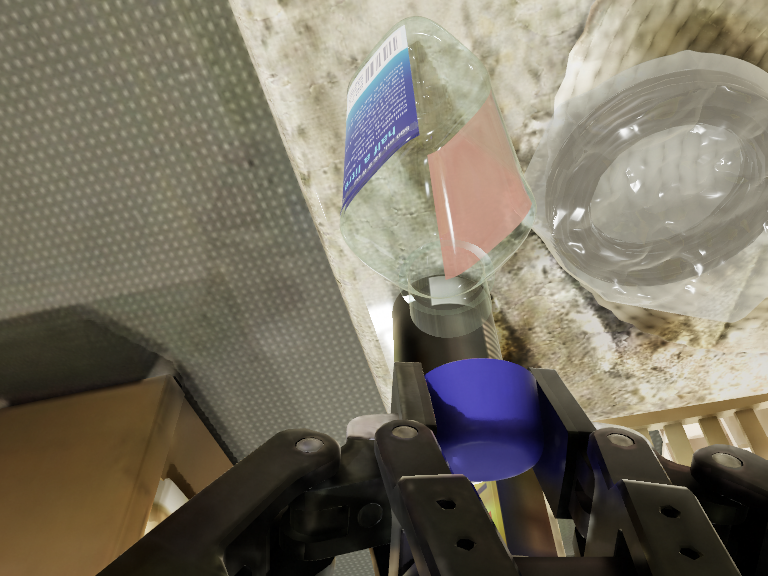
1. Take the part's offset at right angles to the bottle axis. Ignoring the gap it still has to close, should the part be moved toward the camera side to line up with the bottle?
No
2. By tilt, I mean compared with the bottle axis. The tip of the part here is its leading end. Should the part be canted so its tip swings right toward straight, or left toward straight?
Left
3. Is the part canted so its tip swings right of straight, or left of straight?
Right
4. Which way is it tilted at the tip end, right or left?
right
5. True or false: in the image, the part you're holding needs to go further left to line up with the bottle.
True
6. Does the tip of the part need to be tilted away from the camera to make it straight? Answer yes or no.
yes
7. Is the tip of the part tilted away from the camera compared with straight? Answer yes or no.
no
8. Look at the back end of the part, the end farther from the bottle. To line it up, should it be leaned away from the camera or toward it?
Toward it
